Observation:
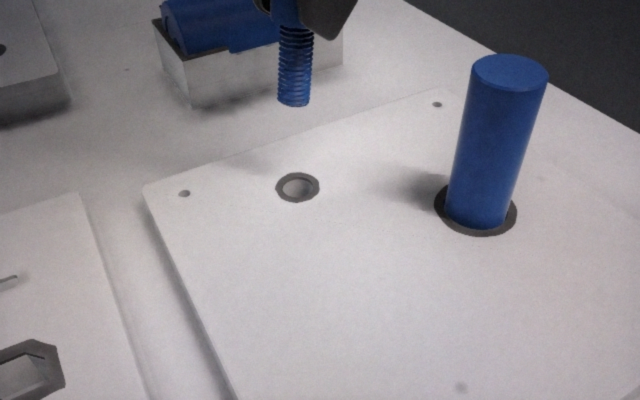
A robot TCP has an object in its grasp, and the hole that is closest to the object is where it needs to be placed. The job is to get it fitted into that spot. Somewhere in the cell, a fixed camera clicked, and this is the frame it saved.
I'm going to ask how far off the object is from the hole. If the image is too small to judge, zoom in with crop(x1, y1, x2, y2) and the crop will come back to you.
crop(160, 0, 450, 290)
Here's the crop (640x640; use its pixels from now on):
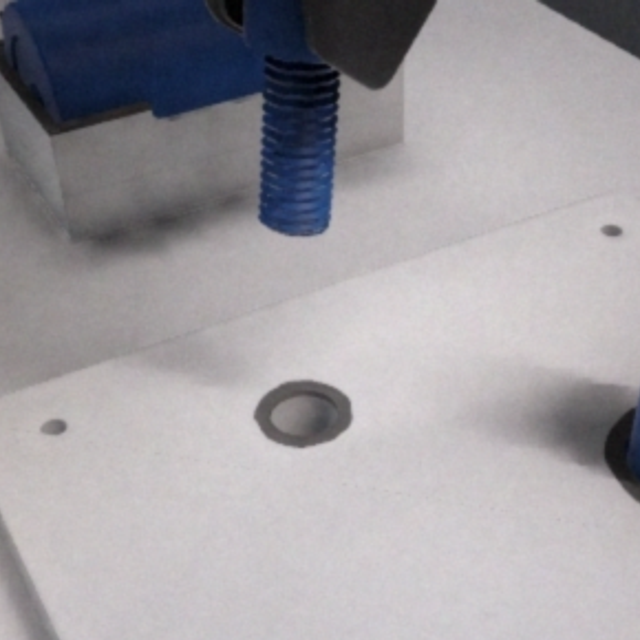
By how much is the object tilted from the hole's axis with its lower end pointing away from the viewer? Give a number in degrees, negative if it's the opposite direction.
-7
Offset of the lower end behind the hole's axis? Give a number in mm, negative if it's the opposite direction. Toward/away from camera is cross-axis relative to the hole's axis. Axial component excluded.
3.0
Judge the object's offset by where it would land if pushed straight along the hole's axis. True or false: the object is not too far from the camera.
False
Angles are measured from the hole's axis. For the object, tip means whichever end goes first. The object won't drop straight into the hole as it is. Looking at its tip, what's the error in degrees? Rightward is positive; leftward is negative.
-7°
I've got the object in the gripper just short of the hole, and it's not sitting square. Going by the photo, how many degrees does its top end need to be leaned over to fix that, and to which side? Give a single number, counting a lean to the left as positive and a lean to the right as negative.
7°
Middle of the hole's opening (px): (303, 412)
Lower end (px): (294, 222)
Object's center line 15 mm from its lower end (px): (302, 93)
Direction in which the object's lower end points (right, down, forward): [-0.09, 0.81, 0.57]
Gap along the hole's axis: 26.4 mm
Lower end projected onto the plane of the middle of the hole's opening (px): (305, 397)
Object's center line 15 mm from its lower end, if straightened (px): (287, 100)
